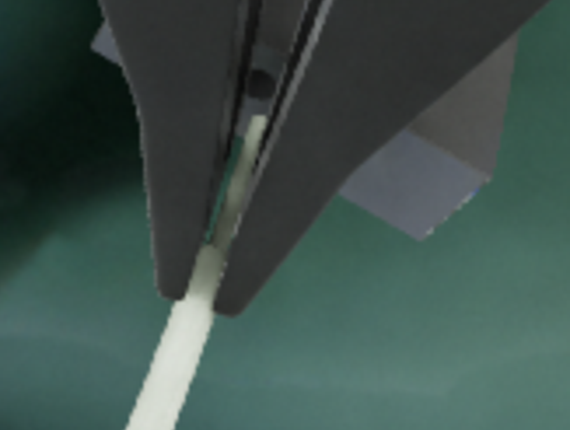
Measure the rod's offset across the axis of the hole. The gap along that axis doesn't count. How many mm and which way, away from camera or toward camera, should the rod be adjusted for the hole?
2 mm toward the camera.

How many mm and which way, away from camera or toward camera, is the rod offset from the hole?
2 mm away from the camera.

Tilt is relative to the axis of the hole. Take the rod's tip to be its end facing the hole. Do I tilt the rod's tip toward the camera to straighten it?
No.

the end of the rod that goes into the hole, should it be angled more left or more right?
right

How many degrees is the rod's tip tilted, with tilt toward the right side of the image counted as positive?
-4°

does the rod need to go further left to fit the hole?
yes
